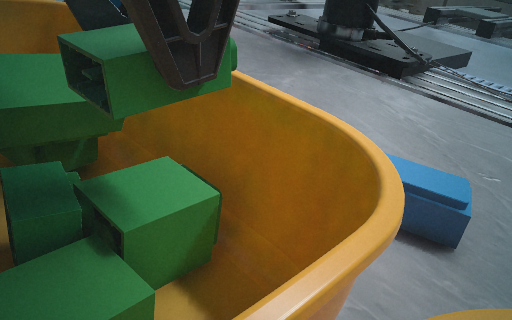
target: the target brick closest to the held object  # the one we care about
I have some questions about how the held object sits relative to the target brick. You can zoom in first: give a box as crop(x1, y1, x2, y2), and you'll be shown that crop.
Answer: crop(0, 0, 310, 310)
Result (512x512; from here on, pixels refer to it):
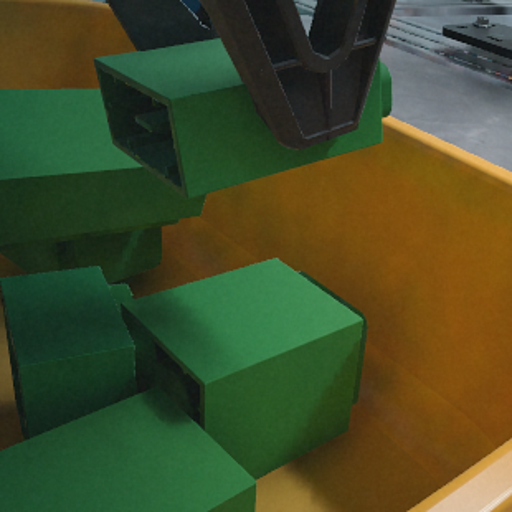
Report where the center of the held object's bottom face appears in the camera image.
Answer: [248, 144]
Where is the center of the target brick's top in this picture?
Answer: [245, 311]
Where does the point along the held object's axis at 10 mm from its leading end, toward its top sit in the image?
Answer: [241, 90]
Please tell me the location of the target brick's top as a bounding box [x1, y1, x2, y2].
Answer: [118, 256, 365, 384]
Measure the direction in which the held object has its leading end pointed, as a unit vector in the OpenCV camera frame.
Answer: [0.00, 0.87, 0.50]
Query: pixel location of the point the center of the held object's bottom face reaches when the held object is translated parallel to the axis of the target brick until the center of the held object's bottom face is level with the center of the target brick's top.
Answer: [242, 311]
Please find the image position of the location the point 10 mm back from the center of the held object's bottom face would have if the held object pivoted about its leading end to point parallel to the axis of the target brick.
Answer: [250, 90]
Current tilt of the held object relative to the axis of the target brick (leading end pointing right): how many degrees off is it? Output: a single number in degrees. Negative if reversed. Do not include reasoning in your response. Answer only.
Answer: 8.8
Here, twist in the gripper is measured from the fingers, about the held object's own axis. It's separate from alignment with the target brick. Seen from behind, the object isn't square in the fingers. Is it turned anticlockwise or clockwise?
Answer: clockwise
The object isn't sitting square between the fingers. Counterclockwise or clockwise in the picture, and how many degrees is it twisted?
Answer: Clockwise, 2.1°
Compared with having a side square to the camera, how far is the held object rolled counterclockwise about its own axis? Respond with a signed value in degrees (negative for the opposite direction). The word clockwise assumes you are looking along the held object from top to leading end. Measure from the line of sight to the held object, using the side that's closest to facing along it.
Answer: 26.2
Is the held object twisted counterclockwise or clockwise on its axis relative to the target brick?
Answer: Clockwise
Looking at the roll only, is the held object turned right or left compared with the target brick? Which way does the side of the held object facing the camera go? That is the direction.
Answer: Left
